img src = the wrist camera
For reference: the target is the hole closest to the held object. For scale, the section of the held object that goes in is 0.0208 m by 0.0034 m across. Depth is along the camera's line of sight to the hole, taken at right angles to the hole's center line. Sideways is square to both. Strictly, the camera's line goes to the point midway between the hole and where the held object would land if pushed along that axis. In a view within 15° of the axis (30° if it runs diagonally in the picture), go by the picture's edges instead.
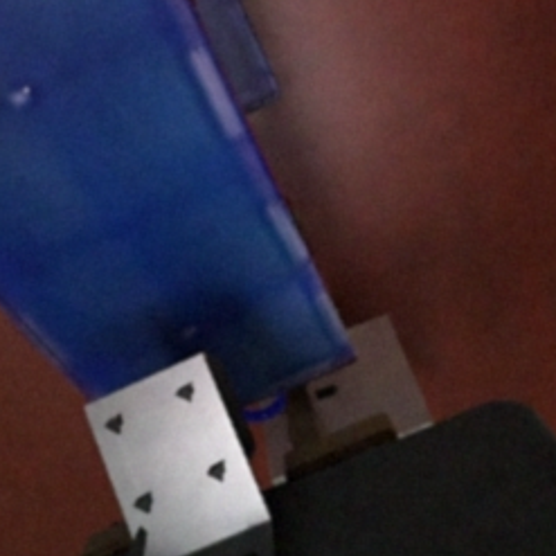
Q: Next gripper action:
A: Move the held object 15 mm right and 10 mm away from the camera. Then guide it straight in.
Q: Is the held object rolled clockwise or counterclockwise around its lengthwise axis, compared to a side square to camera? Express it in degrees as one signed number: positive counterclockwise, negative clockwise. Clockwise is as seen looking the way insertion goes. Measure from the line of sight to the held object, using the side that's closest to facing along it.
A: -19.0
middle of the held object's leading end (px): (268,417)
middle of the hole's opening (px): (306,399)
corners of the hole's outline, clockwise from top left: (279,404), (332,385), (334,394), (280,414)
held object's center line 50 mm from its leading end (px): (206,323)
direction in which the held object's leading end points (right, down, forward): [0.37, 0.75, 0.55]
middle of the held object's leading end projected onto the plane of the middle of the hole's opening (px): (285,442)
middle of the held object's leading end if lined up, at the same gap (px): (291,373)
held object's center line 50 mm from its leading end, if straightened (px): (207,327)
